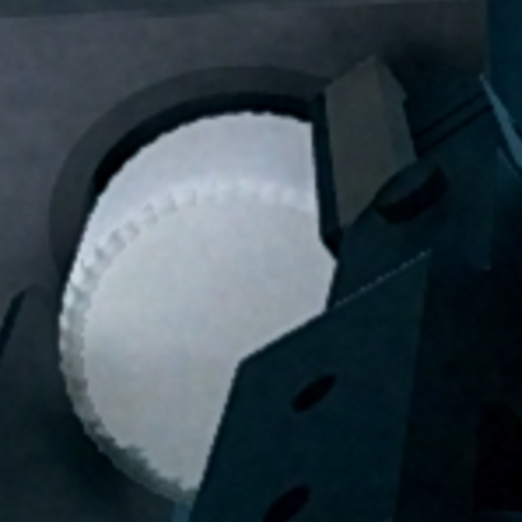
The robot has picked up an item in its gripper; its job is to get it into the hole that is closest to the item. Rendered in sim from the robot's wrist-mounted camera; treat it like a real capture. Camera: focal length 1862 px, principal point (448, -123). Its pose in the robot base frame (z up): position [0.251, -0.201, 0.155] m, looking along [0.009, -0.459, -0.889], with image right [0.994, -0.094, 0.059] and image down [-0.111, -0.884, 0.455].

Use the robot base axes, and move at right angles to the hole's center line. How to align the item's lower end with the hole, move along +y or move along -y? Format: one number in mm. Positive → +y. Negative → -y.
0.4

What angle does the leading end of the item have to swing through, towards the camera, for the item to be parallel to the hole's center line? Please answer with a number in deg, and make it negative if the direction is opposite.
18

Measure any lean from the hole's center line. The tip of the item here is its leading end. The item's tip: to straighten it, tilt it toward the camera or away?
Toward, by 18°.

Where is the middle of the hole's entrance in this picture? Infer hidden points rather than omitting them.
(249, 232)

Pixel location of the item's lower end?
(248, 273)

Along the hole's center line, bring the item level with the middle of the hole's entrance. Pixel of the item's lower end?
(250, 235)

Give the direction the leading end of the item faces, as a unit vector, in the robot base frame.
[-0.04, -0.31, -0.95]

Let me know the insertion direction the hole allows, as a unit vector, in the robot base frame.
[0.00, 0.00, -1.00]

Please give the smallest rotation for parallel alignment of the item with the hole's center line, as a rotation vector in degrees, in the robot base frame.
[18, -2, 0]

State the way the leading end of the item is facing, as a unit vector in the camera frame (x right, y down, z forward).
[-0.07, -0.15, 0.99]

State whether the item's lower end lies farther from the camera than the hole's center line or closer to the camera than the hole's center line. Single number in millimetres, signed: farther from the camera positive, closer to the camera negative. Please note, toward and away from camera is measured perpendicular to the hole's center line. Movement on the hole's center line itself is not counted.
0.4

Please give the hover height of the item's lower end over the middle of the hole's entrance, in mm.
5.4

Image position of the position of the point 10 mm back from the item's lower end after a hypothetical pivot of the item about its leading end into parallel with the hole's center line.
(244, 350)

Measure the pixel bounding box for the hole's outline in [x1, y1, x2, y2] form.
[79, 91, 416, 362]

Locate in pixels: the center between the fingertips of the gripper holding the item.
(240, 306)

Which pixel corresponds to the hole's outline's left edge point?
(79, 225)

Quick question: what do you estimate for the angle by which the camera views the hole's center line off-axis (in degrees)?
38

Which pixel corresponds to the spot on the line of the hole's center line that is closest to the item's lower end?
(246, 270)
